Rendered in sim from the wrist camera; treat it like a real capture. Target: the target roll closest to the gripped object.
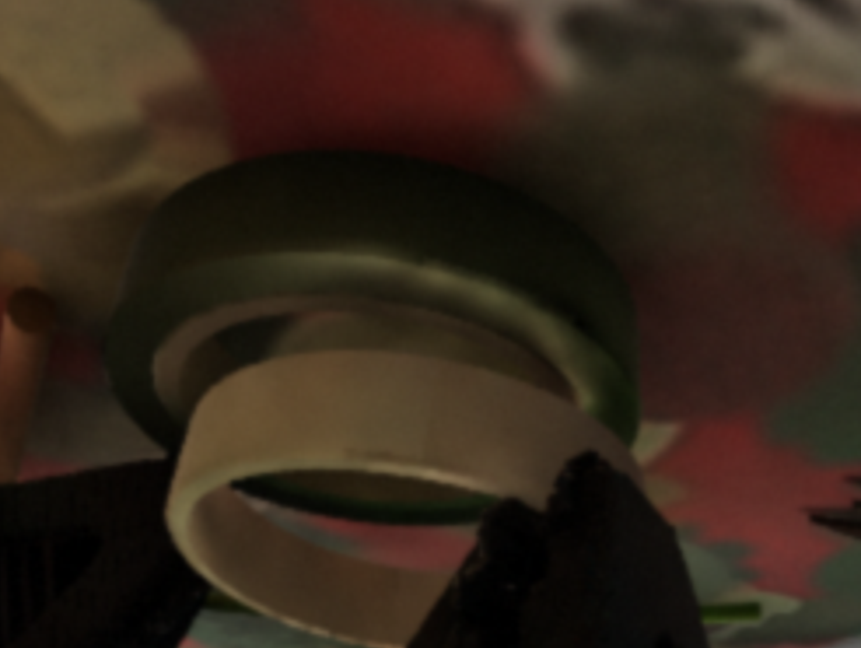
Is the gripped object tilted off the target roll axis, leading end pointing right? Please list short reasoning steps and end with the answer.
Leading end at [414, 488]
10 mm back along its center line: [402, 573]
If it were straight, that would be at [407, 575]
The difference has a component of 5.6 px left
At about 9.77 px/mm, that's 5.6 / 9.77 = 0.6 mm
Its tail end leans asin(0.6 / 10) = 3° that way, so its leading end points right
Answer: yes

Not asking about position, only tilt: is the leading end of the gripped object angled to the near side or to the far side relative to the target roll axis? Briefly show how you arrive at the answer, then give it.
If it were straight, the gripped object would be seen about 66° from end-on
It's seen about 62° from end-on
Its tail end leans 66 - 62 = 4° to the near side, so its leading end points to the far side
Answer: far side

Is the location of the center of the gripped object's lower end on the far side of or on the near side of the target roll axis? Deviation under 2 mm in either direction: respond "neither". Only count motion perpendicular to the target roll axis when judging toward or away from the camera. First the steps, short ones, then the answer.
Leading end at [414, 488], target roll at [367, 423]
Gap along the axis ≈ 9.0 mm
Pushed straight on, it lands at [420, 415]
Its miss has a component of 13.8 px to the near side
Scale that way ≈ 4.15 px/mm
Offset = 13.8 / 4.15 = 3.3 mm
Answer: near side
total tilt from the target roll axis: 5°
